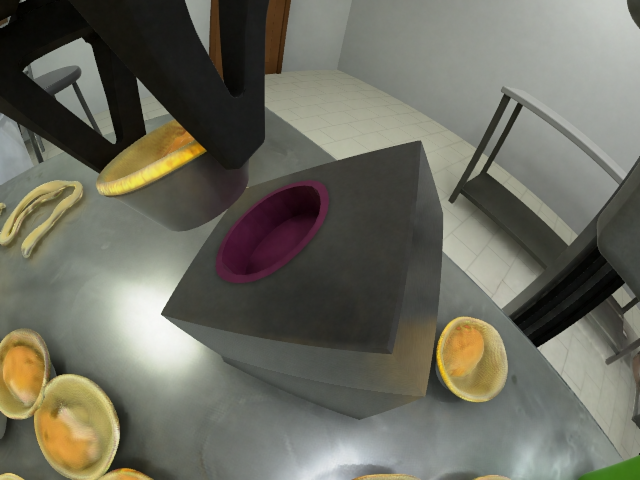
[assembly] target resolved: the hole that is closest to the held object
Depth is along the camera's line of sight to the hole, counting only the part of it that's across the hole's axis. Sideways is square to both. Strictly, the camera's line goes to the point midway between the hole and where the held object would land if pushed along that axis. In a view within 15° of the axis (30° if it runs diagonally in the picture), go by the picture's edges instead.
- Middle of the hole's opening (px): [268, 225]
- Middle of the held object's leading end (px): [206, 199]
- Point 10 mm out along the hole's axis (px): [253, 206]
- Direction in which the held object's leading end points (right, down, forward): [0.25, 0.71, 0.66]
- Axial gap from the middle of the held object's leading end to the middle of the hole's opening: 24 mm
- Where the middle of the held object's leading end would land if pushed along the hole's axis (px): [250, 248]
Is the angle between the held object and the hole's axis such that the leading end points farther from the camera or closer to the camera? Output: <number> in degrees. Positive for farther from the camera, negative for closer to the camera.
8
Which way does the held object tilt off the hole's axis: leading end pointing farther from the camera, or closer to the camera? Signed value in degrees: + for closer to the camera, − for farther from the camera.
-8
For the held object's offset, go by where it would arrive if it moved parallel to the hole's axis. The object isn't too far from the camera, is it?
No, it isn't.
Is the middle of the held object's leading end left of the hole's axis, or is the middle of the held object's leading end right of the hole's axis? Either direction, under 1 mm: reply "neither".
Left
